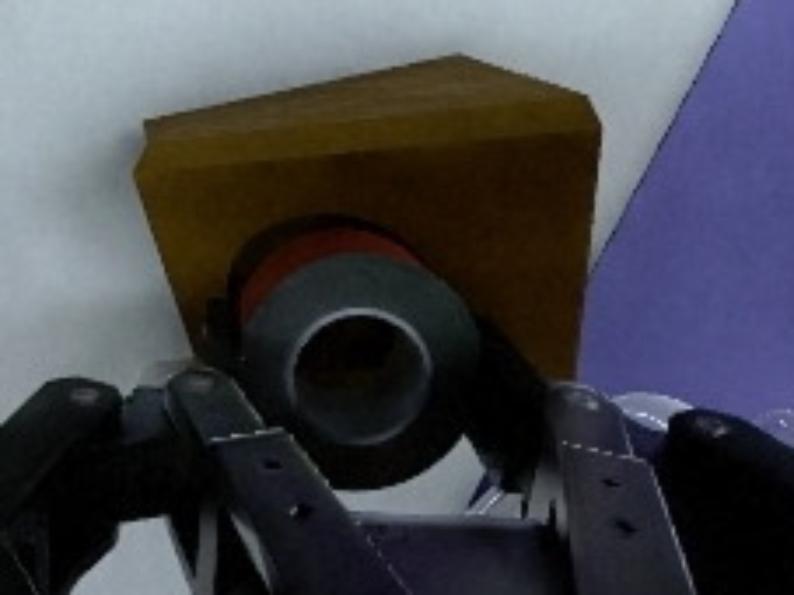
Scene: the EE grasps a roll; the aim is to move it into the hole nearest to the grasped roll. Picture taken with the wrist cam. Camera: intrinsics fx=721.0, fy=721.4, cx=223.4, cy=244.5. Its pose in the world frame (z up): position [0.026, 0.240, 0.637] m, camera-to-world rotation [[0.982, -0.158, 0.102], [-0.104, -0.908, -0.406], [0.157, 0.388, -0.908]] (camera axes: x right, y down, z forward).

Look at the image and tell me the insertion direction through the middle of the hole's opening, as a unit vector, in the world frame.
[0.34, 0.23, -0.91]

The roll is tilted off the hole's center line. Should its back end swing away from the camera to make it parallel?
Yes

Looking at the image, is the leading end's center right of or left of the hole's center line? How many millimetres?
3 mm right

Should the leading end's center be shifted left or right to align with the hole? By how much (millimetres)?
3 mm left

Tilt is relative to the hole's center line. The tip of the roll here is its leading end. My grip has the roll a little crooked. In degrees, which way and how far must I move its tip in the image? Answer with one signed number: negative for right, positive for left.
-10°

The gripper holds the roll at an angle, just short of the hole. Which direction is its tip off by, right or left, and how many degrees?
Left, 10 degrees

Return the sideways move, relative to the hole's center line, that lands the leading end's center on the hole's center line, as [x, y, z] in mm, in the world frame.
[-2.9, -0.3, -1.2]

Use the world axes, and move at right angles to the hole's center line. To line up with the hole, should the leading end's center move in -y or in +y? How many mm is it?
0 mm
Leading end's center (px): [338, 335]
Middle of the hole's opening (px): [328, 299]
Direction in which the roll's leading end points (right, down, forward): [0.00, -0.20, 0.98]
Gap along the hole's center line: 13 mm
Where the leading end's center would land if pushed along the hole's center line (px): [341, 299]
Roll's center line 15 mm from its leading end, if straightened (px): [335, 384]
